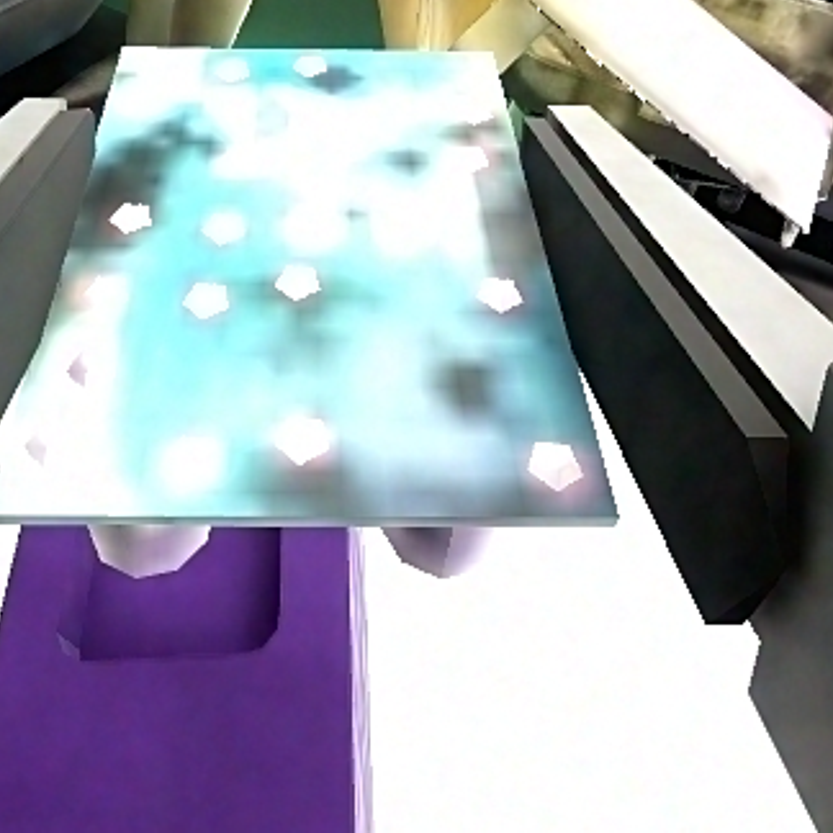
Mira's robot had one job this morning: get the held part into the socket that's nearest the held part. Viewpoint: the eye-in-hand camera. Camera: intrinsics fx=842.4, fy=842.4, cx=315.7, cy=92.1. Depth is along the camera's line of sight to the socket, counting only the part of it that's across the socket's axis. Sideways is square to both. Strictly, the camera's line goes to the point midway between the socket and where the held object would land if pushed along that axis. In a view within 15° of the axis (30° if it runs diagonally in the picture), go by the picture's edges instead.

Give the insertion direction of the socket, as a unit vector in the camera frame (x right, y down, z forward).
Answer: [0.13, 0.71, 0.69]
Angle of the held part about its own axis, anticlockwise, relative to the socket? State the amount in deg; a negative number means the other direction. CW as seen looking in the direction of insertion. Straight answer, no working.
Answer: 0
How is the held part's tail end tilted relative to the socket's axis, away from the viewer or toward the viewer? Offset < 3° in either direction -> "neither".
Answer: neither
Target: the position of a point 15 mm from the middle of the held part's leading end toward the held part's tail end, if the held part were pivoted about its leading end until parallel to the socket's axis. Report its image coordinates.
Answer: (277, 248)
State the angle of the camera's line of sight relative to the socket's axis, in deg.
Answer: 26°
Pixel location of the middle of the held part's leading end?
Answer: (301, 333)
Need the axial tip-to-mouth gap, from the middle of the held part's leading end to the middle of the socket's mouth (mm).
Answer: 72.2 mm
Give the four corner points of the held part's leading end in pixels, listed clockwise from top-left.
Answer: (167, 167), (445, 172), (509, 590), (79, 582)
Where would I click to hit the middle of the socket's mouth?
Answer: (181, 492)
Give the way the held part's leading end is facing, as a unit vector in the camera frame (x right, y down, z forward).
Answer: [-0.02, 0.78, 0.63]
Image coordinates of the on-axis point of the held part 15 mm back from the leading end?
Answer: (302, 235)
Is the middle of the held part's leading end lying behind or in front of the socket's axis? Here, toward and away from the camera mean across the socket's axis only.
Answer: in front
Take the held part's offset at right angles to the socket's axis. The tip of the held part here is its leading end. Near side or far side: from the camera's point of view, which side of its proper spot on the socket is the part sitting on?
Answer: Near side
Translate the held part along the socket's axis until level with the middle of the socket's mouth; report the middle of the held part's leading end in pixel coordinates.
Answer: (367, 560)
